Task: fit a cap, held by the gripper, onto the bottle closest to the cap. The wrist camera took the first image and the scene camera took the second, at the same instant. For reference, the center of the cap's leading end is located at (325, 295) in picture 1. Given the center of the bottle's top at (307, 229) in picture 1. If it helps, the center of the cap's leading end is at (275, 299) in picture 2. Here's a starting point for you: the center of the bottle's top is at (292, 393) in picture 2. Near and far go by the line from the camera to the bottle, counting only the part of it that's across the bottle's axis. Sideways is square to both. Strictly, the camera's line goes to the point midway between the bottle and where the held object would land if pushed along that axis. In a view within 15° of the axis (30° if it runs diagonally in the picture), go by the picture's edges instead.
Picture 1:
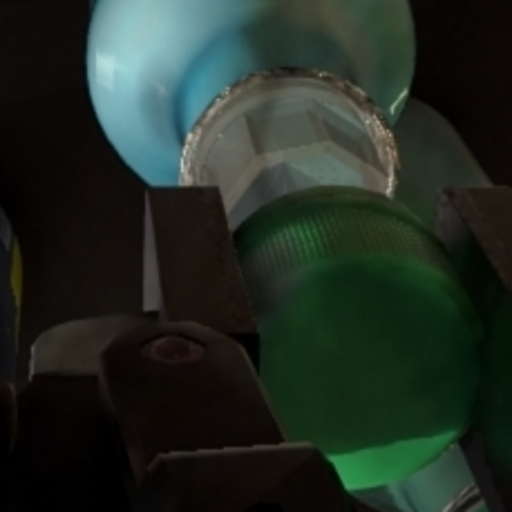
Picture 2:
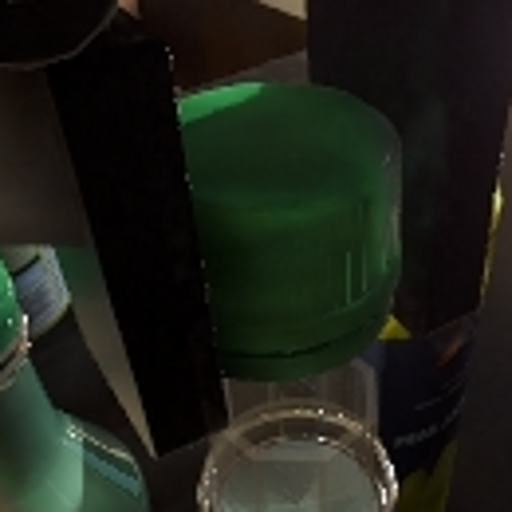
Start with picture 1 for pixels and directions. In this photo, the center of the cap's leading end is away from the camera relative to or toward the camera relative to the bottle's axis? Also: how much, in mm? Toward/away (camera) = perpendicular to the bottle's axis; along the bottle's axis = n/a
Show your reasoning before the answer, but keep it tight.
Picture 1: leading end at (325, 295), bottle at (307, 229)
Picture 2: leading end at (275, 299), bottle at (292, 393)
Let g be the gap along the axis, d the offset away from picture 1's camera, and s the offset to the right in picture 1
s ≈ -0.5 mm
In picture 1 it looks 7.1 mm out along the axis: 0.39 g + 0.92 d = 7.1
In picture 2 it looks 10.1 mm out along the axis: 0.68 g + 0.48 d - 0.56 s = 10.1
Solving: g = 12.8 mm, d = 2.3 mm
Answer: away, 2.3 mm

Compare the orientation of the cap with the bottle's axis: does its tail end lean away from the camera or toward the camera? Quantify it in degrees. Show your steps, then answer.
If it were straight, the cap would be seen about 26° from end-on
It's seen about 26° from end-on
Its tail end leans 26 - 26 = 0°
Answer: 0 degrees

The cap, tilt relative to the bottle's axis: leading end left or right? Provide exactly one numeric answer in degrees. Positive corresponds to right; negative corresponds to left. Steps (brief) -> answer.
Leading end at (325, 295)
10 mm back along its center line: (341, 338)
If it were straight, that would be at (340, 337)
The difference has a component of 1.1 px right
At about 10.35 px/mm, that's 1.1 / 10.35 = 0.1 mm
Its tail end leans asin(0.1 / 10) = 1° that way, so its leading end points left
Answer: -1

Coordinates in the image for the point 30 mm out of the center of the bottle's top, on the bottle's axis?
(350, 348)

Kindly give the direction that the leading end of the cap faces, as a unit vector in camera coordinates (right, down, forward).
[0.01, -0.41, 0.91]

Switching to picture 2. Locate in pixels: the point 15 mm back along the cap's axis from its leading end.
(264, 175)

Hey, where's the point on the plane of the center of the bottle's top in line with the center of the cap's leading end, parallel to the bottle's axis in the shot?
(280, 382)

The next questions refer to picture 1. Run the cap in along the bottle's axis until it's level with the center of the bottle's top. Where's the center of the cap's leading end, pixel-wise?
(309, 248)
